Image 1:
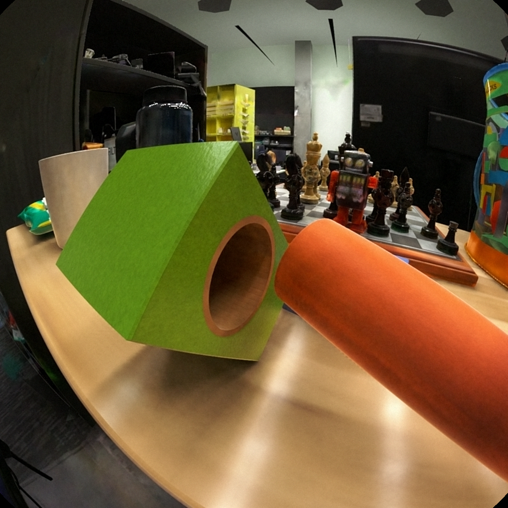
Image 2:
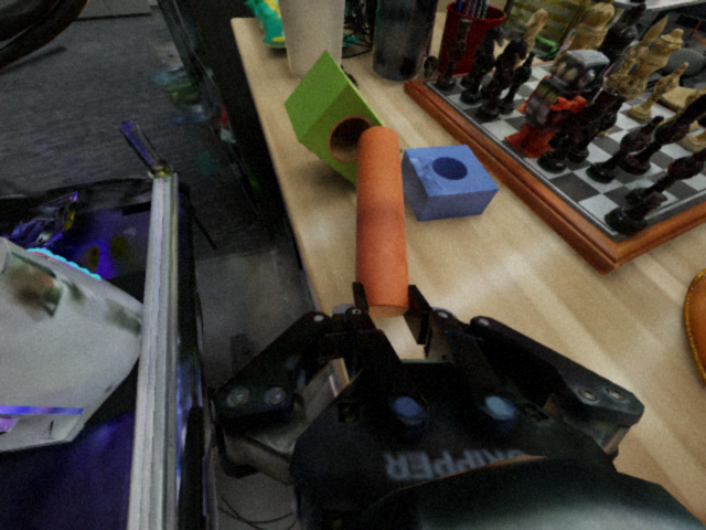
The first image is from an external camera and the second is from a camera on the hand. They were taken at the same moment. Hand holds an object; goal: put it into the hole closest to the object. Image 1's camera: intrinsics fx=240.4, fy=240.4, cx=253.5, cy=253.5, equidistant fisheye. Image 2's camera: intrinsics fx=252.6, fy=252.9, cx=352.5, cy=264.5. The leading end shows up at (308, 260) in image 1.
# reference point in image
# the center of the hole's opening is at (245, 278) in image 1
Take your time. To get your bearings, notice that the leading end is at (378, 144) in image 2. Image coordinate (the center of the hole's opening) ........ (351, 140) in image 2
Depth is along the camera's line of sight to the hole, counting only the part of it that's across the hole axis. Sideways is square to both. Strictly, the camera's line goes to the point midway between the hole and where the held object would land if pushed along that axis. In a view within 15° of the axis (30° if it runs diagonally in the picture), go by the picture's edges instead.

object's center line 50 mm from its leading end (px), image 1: (416, 338)
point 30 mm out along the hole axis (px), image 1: (324, 304)
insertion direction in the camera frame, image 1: [-0.85, -0.24, 0.46]
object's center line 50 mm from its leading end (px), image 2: (379, 189)
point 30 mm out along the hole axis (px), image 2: (362, 160)
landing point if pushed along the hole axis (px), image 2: (371, 133)
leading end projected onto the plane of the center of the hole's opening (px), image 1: (271, 250)

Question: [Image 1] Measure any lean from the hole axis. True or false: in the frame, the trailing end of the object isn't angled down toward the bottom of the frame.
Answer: False

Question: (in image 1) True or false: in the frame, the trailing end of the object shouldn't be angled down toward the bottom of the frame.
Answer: True

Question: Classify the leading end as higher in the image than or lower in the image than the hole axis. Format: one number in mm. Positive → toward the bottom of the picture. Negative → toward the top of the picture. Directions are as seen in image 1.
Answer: -13

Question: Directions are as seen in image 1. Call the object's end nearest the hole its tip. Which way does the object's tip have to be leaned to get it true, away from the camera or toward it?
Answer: Toward

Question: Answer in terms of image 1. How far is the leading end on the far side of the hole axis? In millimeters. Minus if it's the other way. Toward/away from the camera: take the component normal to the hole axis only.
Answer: 15

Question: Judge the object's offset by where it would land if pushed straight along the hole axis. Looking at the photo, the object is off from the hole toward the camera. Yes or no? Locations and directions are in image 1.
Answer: No
